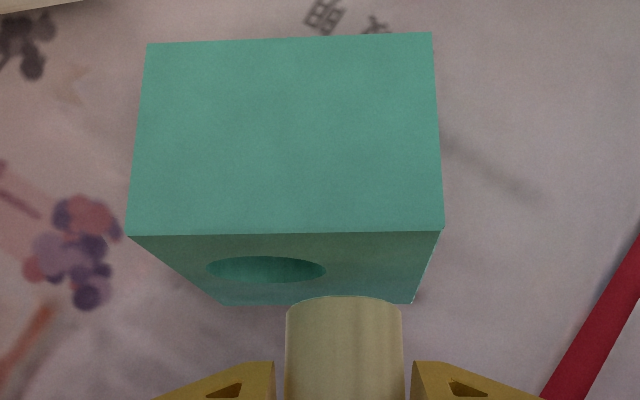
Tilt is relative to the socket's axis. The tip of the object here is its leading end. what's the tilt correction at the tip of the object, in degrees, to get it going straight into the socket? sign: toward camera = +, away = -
+7.0°
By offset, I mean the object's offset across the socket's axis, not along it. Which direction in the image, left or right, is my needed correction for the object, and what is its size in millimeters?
Left, 13 mm
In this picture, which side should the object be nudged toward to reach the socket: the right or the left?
It should be nudged toward the left.
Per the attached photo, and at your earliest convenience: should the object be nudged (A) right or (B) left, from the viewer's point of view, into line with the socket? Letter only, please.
B
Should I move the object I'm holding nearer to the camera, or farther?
I should move it nearer.
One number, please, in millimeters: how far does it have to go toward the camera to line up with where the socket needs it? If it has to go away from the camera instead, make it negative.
+2 mm
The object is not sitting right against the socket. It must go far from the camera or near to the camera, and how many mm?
Near to the camera, by 2 mm.
